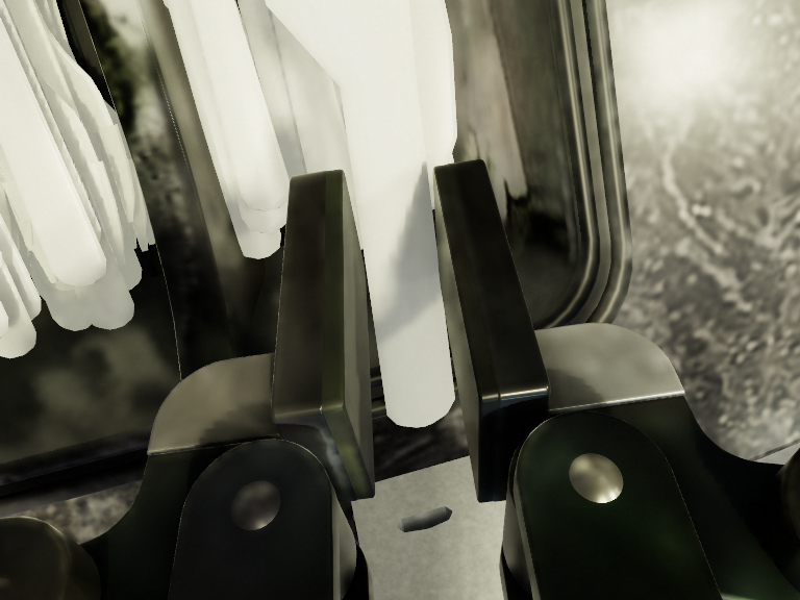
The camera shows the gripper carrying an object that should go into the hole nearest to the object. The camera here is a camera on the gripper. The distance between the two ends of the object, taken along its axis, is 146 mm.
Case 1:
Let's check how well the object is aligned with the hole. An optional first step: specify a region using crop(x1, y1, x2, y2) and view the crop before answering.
crop(290, 180, 710, 600)
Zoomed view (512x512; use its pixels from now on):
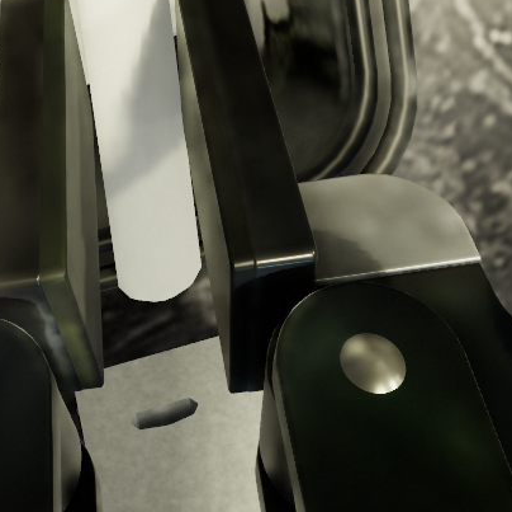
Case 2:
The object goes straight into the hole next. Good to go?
No. Swing the object's tail end 8 degrees to the near side, pivoting on its leading end. Move the object 5 mm left and 5 mm to the far side. Then push it straight in.
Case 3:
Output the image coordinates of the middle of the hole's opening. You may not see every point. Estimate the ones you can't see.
[165, 415]
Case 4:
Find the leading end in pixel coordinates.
[164, 296]
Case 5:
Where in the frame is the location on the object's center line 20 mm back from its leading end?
[150, 212]
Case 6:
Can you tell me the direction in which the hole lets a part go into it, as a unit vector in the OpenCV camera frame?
[0.12, 0.62, 0.78]
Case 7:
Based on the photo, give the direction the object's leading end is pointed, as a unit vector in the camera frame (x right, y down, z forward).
[0.13, 0.72, 0.68]
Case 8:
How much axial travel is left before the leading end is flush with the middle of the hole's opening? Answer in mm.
66 mm
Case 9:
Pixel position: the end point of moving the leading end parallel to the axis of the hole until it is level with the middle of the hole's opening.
[189, 432]
